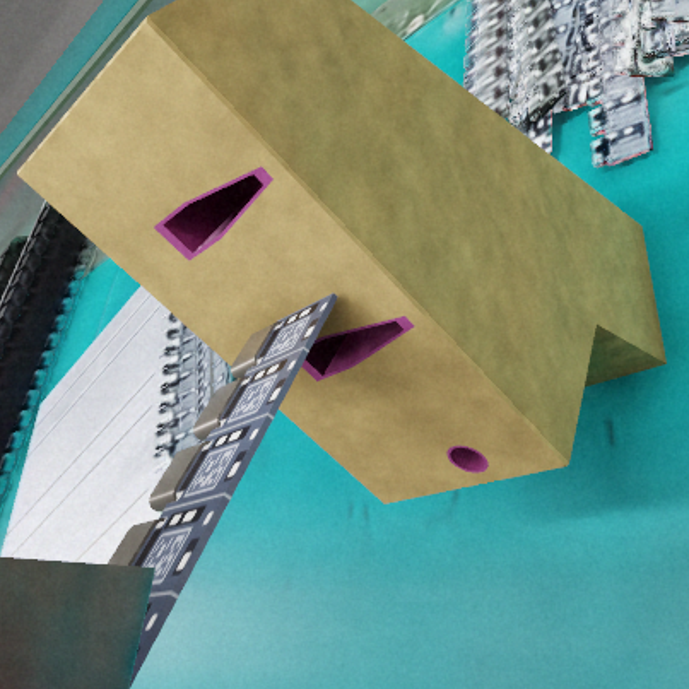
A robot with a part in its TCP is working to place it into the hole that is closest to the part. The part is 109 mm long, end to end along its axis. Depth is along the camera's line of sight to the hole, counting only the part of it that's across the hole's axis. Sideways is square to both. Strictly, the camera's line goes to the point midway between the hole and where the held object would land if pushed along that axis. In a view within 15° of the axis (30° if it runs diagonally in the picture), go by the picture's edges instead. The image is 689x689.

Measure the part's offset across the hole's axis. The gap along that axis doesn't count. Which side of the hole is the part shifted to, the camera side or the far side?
The camera side, 1 mm.
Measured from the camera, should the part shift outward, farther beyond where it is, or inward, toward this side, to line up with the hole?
Outward
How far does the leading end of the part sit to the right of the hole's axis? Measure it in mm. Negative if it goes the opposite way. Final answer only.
-10
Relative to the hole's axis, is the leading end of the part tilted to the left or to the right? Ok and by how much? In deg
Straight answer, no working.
left, 4°
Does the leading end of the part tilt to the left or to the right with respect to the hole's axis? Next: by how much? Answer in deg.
left, 4°
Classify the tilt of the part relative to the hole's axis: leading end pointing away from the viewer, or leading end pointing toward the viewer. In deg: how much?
toward, 1°
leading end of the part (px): (298, 313)
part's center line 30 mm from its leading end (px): (199, 487)
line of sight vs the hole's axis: 54°
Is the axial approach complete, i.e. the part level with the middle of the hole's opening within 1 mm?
yes
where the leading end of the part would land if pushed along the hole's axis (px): (300, 310)
